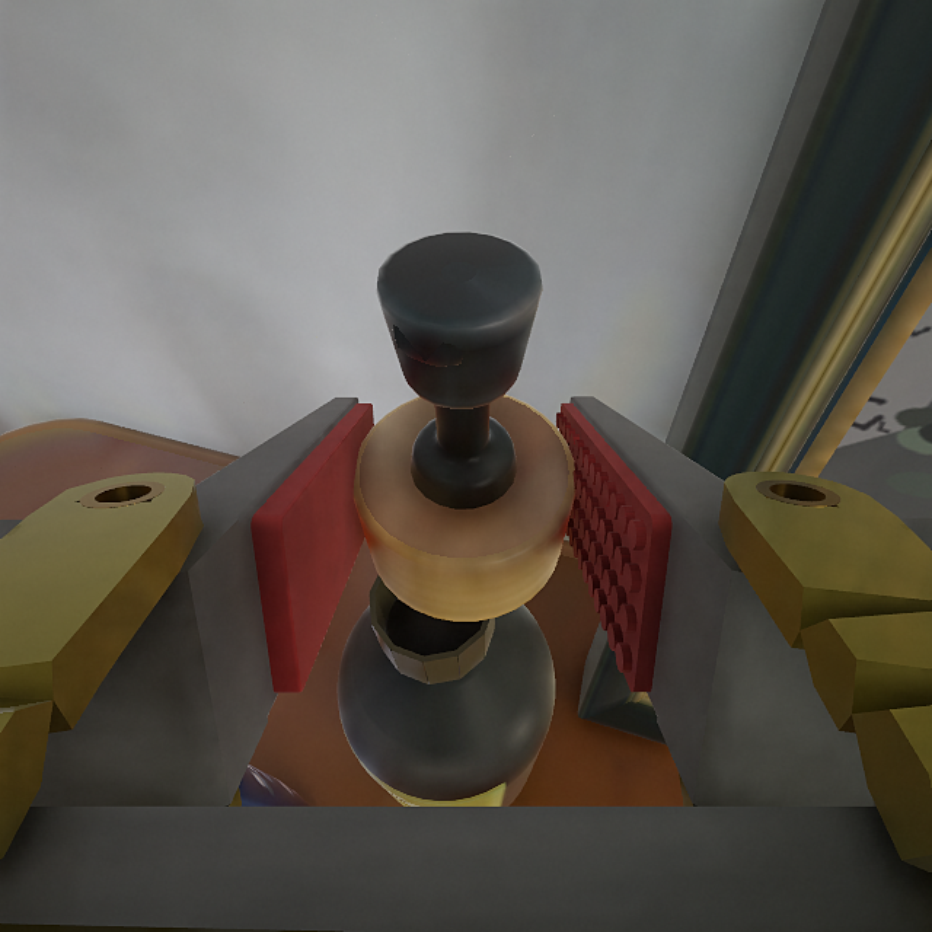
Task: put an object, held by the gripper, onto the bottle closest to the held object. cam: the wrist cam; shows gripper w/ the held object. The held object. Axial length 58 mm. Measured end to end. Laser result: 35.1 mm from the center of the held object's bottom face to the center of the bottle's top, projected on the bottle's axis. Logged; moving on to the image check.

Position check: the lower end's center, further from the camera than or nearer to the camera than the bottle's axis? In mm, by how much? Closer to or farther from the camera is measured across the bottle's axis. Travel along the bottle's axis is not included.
3 mm nearer
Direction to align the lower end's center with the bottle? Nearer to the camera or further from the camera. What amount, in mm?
3 mm further
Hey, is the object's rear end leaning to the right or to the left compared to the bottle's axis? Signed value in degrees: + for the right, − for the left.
0.8
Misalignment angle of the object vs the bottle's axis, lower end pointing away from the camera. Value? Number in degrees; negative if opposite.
-0.2
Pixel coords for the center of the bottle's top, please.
[431, 597]
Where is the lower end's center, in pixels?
[465, 532]
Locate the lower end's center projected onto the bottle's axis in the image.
[418, 525]
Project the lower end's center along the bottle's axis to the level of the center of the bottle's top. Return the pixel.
[469, 604]
